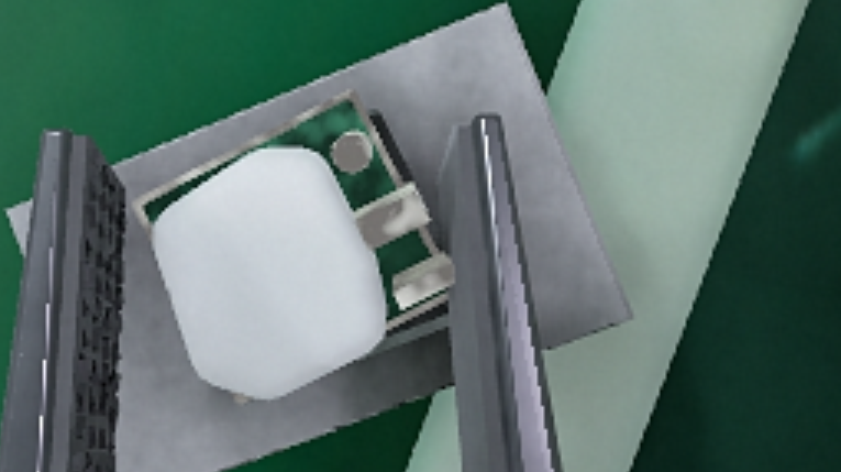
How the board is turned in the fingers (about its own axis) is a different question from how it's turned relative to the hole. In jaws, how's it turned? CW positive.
-25.4°
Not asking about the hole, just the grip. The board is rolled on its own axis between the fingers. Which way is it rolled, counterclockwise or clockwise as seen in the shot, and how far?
Counterclockwise, 25.4°
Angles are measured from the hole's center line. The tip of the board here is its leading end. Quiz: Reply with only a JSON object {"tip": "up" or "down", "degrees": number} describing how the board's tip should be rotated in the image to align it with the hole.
{"tip": "down", "degrees": 3.0}
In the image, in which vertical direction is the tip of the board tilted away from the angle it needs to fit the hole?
Up
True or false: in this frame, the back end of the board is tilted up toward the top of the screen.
False
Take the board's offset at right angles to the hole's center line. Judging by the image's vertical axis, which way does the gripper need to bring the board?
Down
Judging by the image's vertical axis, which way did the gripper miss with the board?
Up
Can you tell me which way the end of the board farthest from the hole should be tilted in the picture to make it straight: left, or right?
Left
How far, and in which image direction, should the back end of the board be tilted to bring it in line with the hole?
6.4° to the left
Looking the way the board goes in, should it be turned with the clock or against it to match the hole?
With it
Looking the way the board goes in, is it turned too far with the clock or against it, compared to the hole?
Against it
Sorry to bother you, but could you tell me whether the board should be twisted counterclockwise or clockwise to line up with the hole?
Clockwise
